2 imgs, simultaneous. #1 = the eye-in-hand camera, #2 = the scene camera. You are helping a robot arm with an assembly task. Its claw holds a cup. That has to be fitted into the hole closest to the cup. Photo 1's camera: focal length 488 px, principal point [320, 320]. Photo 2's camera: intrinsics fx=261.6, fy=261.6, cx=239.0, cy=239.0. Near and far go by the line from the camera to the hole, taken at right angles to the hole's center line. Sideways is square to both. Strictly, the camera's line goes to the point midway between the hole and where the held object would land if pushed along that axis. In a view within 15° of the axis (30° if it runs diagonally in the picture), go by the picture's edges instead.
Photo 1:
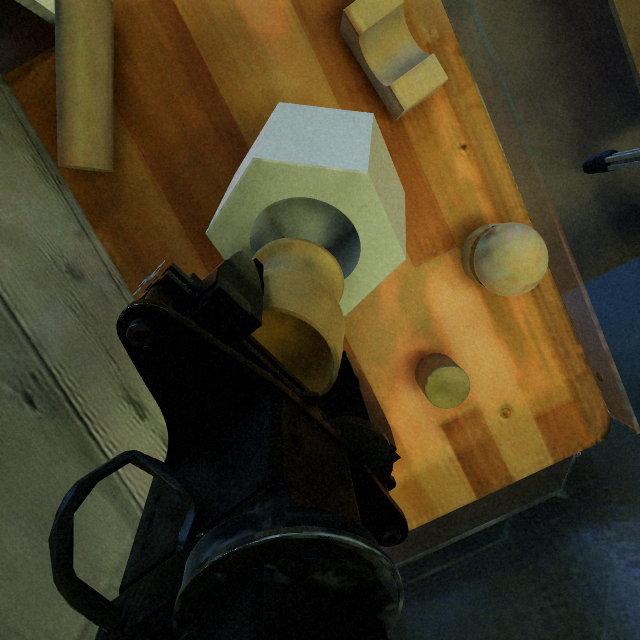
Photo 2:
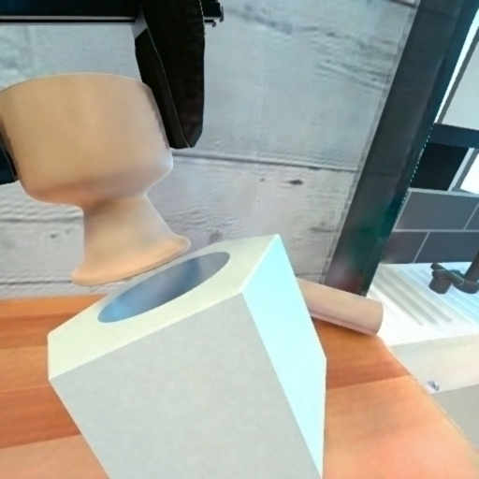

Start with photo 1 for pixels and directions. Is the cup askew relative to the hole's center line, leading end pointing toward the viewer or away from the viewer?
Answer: away

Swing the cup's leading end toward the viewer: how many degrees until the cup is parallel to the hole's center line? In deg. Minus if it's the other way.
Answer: +9.6

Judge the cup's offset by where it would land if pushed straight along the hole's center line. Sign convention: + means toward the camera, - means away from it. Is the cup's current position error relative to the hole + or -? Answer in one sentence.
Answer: The error is -.

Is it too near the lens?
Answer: No

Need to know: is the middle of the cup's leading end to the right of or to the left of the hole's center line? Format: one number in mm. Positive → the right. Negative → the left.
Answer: -0.4
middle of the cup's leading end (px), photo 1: [295, 281]
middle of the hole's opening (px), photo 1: [304, 247]
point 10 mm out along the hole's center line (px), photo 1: [301, 260]
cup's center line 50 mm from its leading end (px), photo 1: [275, 352]
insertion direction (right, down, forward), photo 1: [0.12, -0.69, 0.71]
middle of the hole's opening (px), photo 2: [167, 281]
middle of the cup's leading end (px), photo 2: [136, 260]
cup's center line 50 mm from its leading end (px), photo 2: [87, 121]
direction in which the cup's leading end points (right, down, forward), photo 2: [0.22, 0.94, 0.25]
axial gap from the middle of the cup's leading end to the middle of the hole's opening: 10.6 mm
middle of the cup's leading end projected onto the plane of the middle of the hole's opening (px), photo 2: [148, 285]
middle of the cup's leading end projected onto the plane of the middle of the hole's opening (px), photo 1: [299, 266]

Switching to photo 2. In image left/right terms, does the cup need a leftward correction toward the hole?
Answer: No

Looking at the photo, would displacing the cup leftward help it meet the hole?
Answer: No
